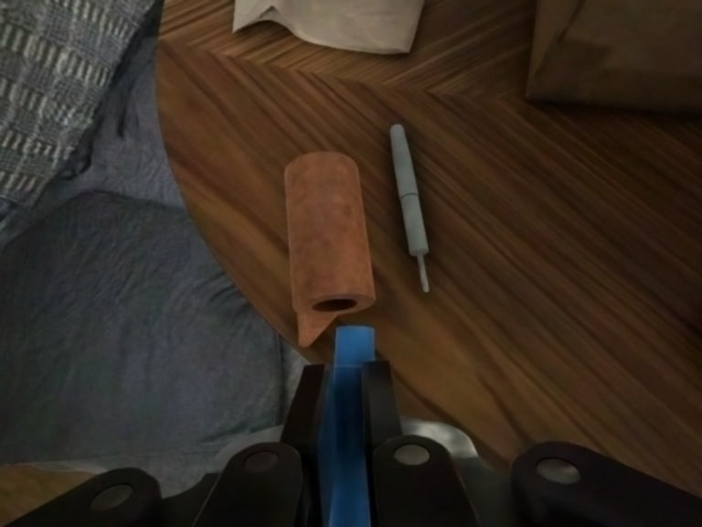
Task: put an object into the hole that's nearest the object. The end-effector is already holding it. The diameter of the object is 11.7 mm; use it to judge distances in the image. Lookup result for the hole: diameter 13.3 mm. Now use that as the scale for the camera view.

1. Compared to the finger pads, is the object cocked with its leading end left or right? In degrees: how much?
5° right
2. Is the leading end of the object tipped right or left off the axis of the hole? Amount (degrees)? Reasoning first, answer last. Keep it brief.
Leading end at (355,328)
30 mm back along its center line: (352,446)
If it were straight, that would be at (369,446)
The difference has a component of 16.7 px left
At about 3.96 px/mm, that's 16.7 / 3.96 = 4.2 mm
Its back end leans asin(4.2 / 30) = 8° that way, so its leading end points right
Answer: 8° right
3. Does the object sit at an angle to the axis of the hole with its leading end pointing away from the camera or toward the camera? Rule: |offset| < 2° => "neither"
Toward
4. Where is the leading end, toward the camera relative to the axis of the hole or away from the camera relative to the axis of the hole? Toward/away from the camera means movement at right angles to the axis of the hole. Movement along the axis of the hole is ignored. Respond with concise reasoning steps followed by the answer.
Leading end at (355,328), hole at (334,305)
Gap along the axis ≈ 7.8 mm
Pushed straight in, it lands at (352,301)
Its miss has a component of 2.7 px toward the camera
Scale that way ≈ 0.91 px/mm
Offset = 2.7 / 0.91 = 3.0 mm
Answer: Toward
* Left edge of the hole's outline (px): (311,308)
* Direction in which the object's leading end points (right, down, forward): [0.03, -0.96, 0.28]
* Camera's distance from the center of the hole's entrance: 12.0 cm
